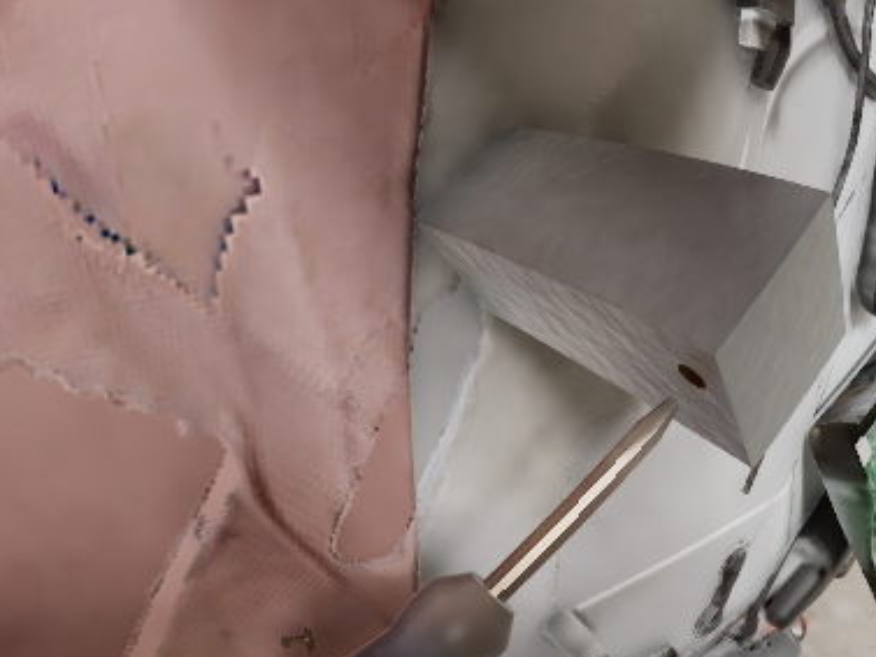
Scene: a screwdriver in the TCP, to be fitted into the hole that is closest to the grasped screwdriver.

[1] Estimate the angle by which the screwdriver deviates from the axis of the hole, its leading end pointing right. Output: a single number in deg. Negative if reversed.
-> 2
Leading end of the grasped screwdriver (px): [675, 400]
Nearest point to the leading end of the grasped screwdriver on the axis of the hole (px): [685, 385]
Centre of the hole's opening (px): [691, 376]
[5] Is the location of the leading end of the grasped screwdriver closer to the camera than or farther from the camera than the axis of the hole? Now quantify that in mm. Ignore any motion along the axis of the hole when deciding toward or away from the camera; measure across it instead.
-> 8.1 mm farther
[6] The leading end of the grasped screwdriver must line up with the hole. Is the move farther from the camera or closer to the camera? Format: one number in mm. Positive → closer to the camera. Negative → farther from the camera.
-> 8.1
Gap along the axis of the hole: 1.4 mm
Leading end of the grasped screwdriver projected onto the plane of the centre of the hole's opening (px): [681, 392]
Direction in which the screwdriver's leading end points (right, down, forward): [0.70, -0.71, 0.09]
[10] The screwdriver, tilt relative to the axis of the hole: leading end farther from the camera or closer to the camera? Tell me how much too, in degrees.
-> 2° farther
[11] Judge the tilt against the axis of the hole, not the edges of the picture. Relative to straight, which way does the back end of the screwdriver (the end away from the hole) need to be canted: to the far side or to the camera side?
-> Far side
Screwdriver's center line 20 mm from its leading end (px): [578, 506]
